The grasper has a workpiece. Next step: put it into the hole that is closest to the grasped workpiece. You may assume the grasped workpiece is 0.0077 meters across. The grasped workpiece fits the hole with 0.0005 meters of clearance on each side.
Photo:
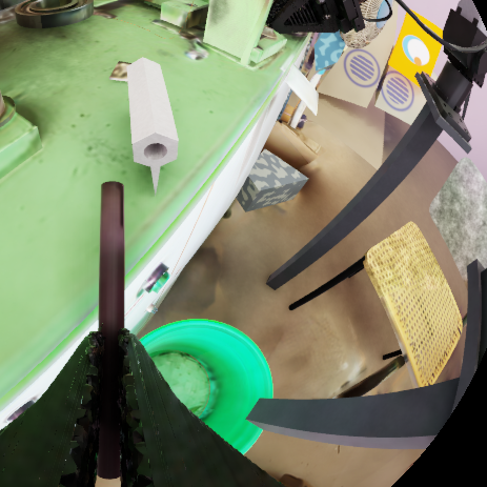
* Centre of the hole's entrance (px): (155, 151)
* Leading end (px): (112, 186)
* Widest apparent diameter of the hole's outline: 24 px
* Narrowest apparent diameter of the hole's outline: 16 px
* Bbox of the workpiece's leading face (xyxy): [100, 181, 124, 190]
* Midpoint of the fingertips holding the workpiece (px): (111, 346)
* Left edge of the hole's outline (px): (143, 152)
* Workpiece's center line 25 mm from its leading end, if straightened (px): (111, 257)
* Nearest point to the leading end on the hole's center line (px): (159, 183)
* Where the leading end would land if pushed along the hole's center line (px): (112, 154)
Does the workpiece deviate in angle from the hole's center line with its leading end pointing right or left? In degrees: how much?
1 degree right
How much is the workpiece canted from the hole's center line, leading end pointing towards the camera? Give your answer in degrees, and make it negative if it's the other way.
12
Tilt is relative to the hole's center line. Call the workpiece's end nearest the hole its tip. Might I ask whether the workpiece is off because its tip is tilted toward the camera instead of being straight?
Yes
